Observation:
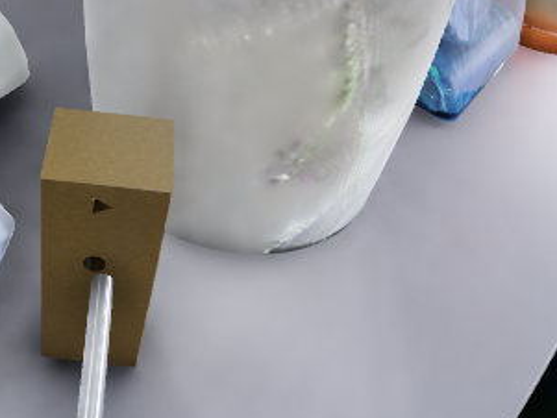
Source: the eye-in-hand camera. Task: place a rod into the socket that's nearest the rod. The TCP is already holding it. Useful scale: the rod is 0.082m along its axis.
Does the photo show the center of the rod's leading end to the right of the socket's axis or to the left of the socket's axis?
Right
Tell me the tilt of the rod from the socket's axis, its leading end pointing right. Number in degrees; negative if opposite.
-1
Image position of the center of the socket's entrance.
[94, 263]
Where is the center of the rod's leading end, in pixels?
[102, 280]
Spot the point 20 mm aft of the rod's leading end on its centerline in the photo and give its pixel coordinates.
[96, 343]
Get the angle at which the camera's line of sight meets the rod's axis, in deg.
52
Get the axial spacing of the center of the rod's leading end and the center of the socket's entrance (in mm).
3.9
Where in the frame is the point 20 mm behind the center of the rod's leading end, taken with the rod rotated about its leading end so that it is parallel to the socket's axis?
[95, 343]
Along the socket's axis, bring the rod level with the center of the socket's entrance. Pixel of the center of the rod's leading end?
[103, 269]
